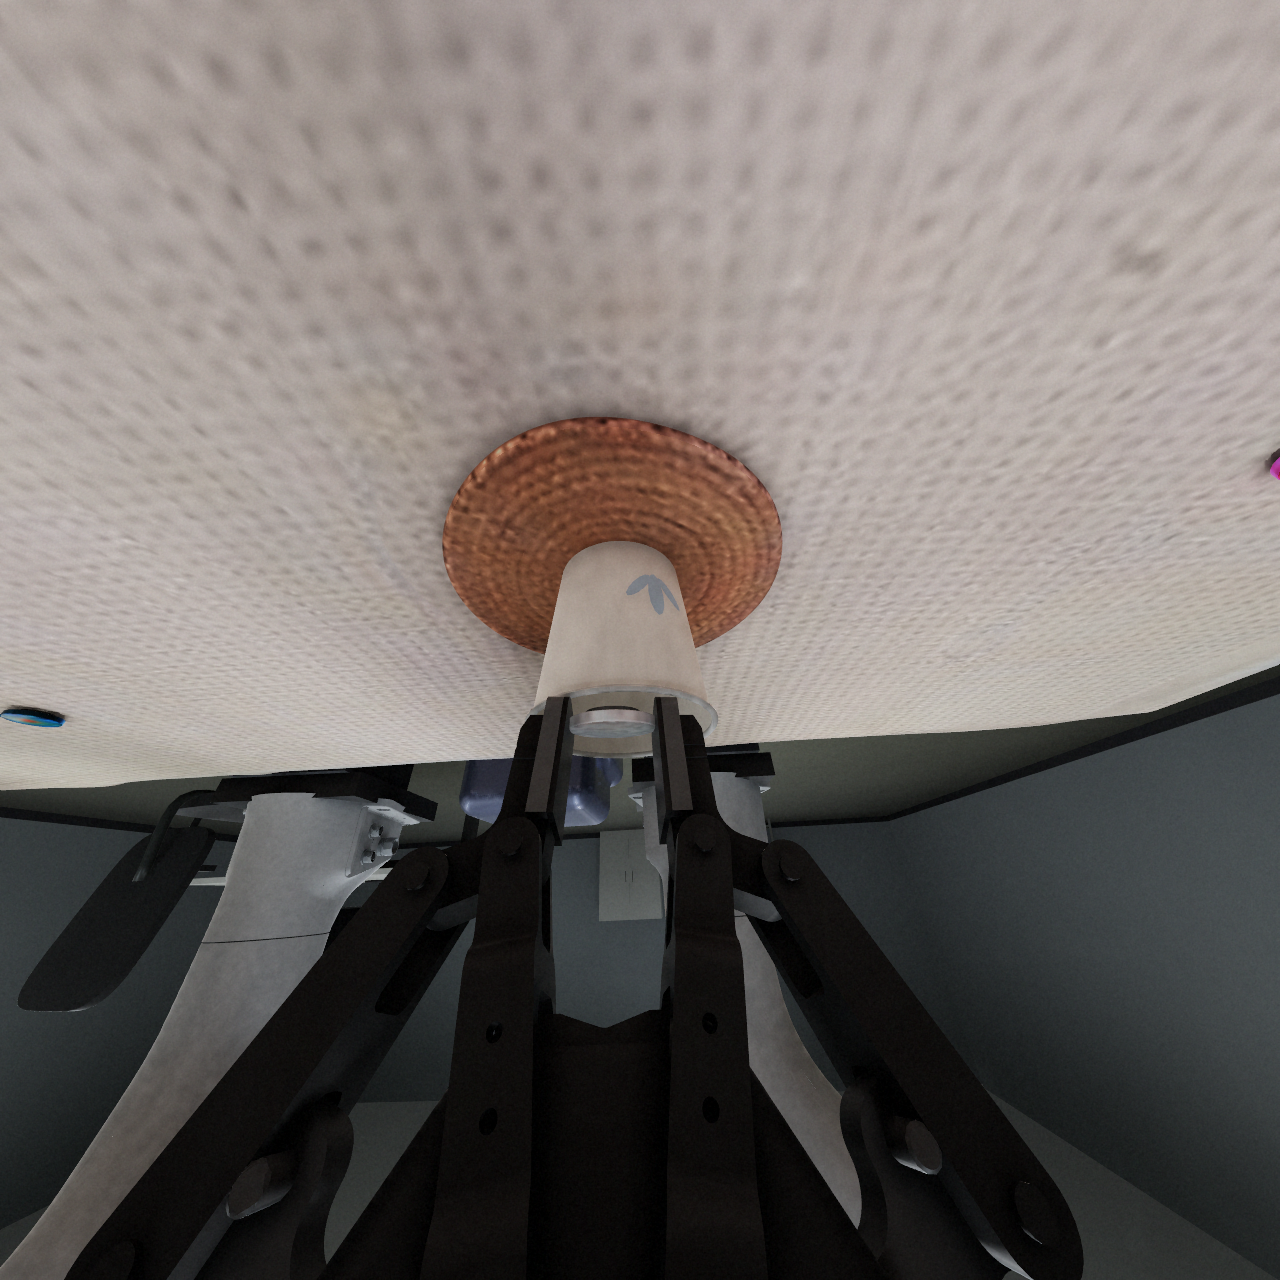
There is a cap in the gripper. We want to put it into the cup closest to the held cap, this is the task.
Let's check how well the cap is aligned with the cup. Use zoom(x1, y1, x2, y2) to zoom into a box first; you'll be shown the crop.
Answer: zoom(260, 410, 770, 920)
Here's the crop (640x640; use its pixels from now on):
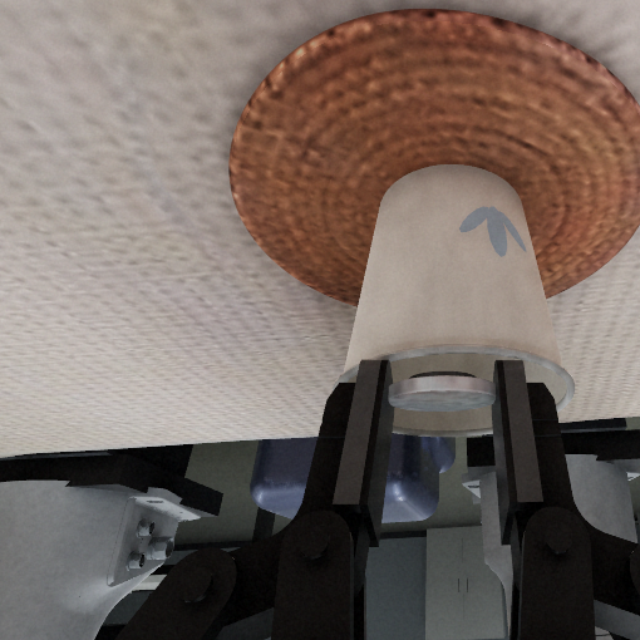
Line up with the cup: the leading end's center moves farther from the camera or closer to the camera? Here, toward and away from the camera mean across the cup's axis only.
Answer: Farther
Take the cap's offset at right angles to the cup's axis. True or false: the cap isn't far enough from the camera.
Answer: True
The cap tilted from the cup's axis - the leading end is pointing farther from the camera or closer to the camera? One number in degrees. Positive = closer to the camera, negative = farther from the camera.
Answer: +9.4
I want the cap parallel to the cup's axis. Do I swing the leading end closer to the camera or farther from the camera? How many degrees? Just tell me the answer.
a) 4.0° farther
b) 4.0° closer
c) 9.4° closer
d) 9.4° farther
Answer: d
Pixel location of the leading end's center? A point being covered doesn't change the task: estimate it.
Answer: (442, 379)
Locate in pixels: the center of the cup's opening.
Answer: (455, 403)
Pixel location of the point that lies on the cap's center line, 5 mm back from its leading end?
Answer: (442, 398)
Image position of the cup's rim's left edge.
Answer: (340, 405)
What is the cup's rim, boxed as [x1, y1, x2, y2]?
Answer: [339, 354, 567, 435]
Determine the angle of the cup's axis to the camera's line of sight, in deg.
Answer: 70.2°
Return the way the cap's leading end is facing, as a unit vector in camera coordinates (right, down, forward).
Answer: [-0.03, -0.92, 0.40]
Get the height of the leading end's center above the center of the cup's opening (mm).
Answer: 2 mm
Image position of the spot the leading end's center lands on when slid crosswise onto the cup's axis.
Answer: (455, 410)
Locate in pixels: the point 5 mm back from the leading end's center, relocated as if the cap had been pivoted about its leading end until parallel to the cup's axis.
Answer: (442, 397)
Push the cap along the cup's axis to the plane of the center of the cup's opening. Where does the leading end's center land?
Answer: (442, 370)
